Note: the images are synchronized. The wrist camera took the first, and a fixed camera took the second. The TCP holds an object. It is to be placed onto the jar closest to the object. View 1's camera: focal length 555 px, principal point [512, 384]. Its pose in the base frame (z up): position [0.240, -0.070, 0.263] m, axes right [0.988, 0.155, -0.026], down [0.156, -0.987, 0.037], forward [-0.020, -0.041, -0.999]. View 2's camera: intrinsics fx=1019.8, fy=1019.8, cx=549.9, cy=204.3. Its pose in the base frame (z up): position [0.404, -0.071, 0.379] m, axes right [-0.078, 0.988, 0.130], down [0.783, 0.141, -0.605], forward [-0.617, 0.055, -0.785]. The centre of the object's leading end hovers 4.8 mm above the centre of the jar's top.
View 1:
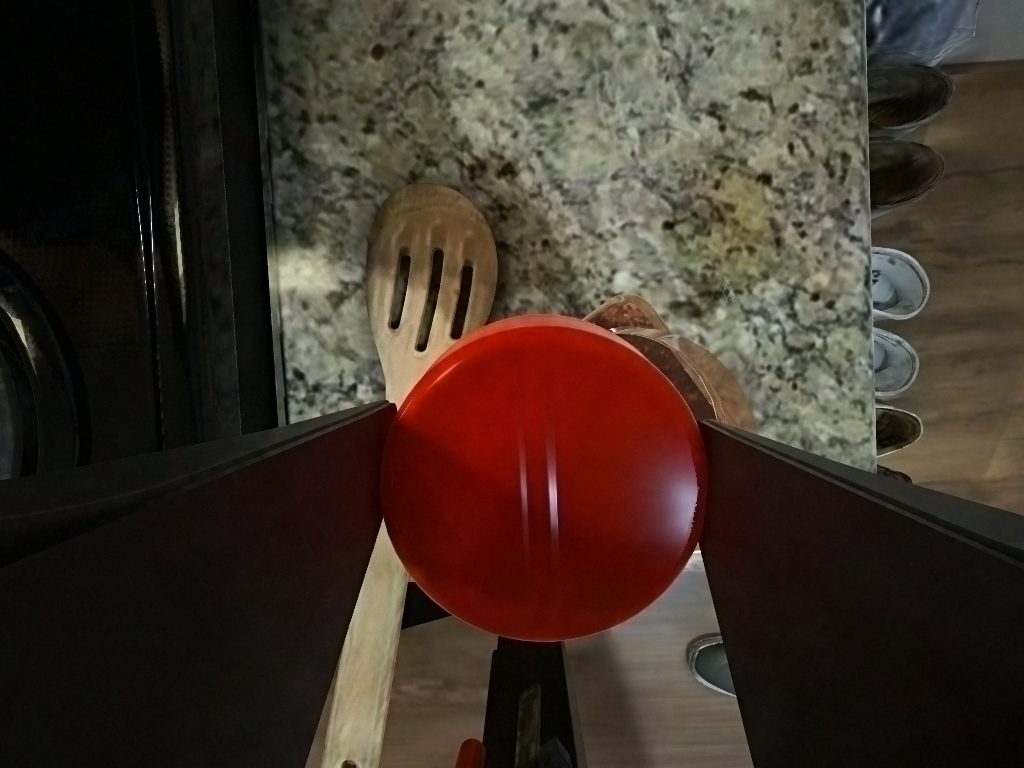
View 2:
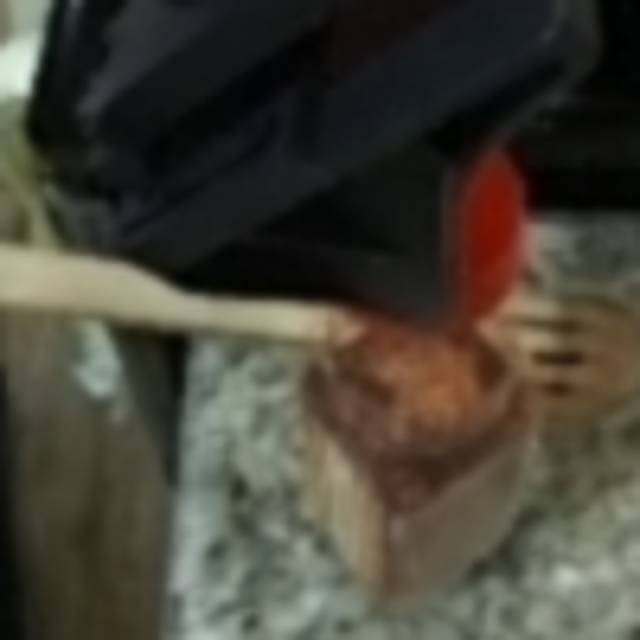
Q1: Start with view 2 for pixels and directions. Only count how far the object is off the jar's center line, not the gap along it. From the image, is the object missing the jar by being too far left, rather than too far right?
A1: Yes
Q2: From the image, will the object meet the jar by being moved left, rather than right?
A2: No
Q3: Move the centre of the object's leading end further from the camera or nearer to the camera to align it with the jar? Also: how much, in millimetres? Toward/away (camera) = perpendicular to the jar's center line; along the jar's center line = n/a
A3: 20.8 mm nearer
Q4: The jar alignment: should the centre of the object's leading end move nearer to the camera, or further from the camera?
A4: nearer
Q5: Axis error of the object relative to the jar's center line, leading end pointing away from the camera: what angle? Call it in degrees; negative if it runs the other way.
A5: 1
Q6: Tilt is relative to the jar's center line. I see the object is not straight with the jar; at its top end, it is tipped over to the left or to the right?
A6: It is tipped to the left.
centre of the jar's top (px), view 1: [638, 449]
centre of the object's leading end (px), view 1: [540, 454]
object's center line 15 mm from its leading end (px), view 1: [542, 480]
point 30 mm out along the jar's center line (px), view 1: [676, 478]
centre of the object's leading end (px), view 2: [423, 249]
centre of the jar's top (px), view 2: [424, 325]
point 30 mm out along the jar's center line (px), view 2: [428, 261]
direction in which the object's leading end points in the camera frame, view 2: [0.02, 0.60, 0.80]
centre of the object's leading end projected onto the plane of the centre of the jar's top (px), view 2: [422, 259]
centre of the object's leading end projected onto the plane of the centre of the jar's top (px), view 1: [539, 451]
